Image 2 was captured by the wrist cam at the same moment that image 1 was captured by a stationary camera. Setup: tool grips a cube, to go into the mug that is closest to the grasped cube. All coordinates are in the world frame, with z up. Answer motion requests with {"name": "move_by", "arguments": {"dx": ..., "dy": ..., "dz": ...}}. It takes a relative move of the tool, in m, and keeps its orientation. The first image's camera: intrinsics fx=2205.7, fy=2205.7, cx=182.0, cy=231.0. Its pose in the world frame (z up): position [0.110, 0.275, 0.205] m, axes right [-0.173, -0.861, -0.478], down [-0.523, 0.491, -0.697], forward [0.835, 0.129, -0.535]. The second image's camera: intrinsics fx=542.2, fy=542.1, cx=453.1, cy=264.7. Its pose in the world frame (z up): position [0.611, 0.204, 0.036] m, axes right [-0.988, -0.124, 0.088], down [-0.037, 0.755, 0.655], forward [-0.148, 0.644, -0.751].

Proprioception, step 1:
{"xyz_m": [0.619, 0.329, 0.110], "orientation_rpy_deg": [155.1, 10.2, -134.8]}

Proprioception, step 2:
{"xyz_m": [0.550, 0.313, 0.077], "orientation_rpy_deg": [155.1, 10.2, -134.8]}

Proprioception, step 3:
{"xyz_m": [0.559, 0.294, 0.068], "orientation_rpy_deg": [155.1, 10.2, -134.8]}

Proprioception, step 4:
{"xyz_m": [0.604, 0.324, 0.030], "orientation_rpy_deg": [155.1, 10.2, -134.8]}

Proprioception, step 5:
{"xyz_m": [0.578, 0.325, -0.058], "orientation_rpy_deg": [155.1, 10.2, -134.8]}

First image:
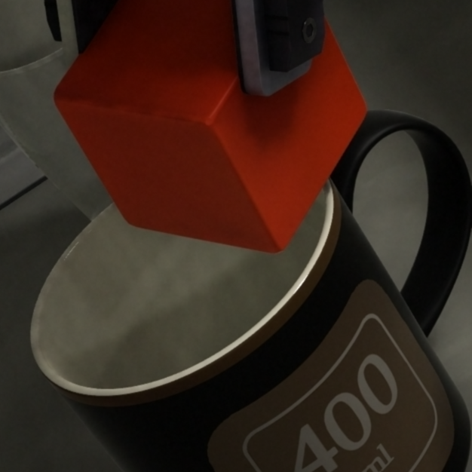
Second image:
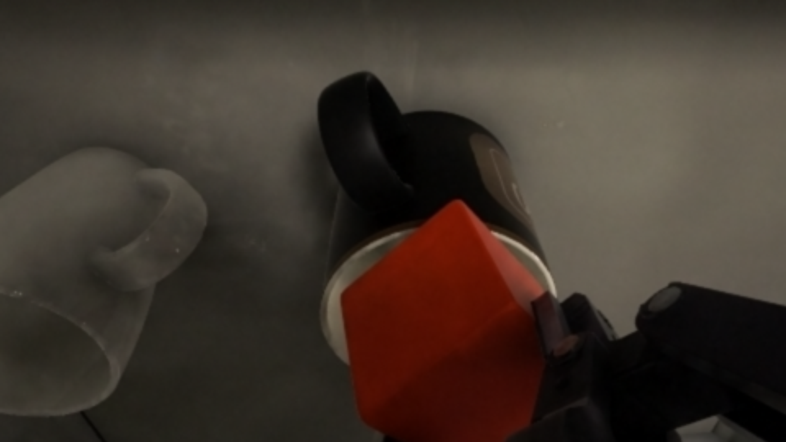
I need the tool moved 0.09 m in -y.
{"name": "move_by", "arguments": {"dx": 0.000, "dy": -0.090, "dz": 0.000}}

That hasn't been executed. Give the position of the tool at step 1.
[0.619, 0.329, 0.110]

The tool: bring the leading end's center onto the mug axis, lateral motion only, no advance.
{"name": "move_by", "arguments": {"dx": -0.003, "dy": 0.029, "dz": 0.000}}
